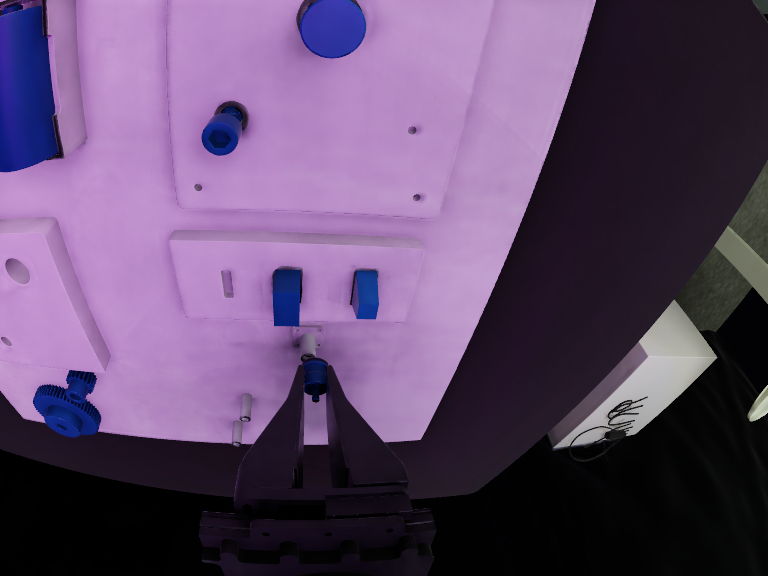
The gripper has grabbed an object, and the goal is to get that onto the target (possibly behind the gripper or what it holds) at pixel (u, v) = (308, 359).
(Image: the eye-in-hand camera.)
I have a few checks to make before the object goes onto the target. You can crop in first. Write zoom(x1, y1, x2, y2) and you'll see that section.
zoom(240, 310, 350, 420)
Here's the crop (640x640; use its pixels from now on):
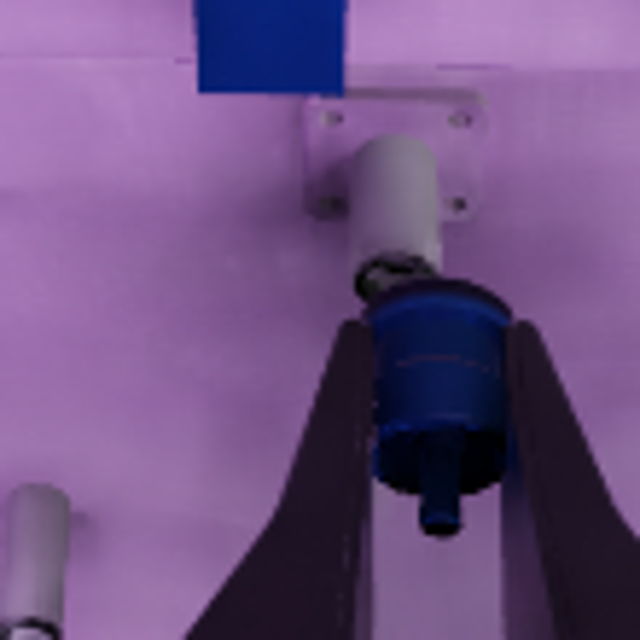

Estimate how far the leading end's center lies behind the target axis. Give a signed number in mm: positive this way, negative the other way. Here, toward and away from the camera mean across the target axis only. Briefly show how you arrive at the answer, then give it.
Leading end at (436, 322), target at (396, 285)
Gap along the axis ≈ 8.4 mm
Pushed straight on, it lands at (433, 250)
Its miss has a component of 34.4 px toward the viewer
Scale that way ≈ 6.78 px/mm
Offset = 34.4 / 6.78 = 5.1 mm
So: -5.1
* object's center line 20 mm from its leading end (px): (440, 511)
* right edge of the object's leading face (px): (515, 321)
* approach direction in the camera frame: [-0.14, -0.66, 0.74]
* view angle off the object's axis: 53°
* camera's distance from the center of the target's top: 21.6 cm
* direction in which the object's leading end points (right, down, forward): [-0.13, -0.66, 0.74]
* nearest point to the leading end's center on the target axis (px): (398, 357)
